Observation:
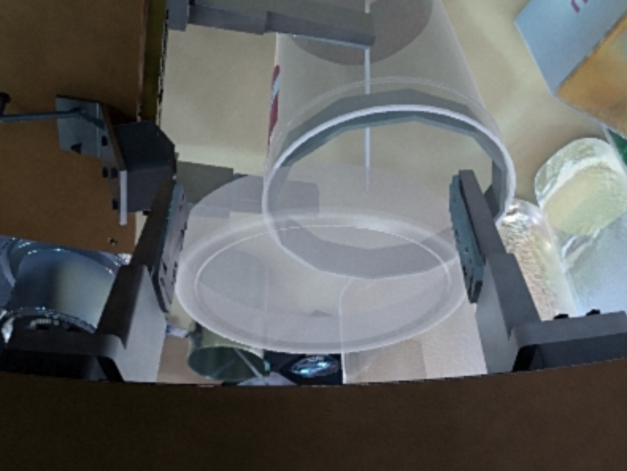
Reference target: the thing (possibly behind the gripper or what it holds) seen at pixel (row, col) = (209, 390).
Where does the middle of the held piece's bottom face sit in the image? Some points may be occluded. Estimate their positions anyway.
[321, 254]
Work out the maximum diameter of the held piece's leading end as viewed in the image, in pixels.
283 px
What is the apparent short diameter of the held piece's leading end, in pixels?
153 px
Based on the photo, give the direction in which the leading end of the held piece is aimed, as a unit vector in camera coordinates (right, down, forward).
[-0.04, -0.71, 0.70]
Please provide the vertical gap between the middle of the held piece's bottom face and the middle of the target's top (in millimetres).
20.8 mm
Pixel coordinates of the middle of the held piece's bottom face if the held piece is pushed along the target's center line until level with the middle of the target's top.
[319, 209]
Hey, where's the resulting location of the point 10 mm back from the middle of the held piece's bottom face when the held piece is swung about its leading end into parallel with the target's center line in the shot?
[322, 278]
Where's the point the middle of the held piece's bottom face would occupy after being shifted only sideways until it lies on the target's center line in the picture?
[397, 254]
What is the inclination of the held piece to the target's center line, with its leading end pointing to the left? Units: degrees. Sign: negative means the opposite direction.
-2
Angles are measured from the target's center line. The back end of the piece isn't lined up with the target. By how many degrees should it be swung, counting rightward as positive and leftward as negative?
+2°
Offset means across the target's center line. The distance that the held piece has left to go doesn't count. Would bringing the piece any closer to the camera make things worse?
Yes
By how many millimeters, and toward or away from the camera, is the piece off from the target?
4.2 mm toward the camera.
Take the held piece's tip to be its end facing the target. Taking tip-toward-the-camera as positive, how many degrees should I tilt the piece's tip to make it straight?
-5 degrees
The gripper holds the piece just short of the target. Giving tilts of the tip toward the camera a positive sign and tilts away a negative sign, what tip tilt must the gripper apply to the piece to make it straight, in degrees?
-5°
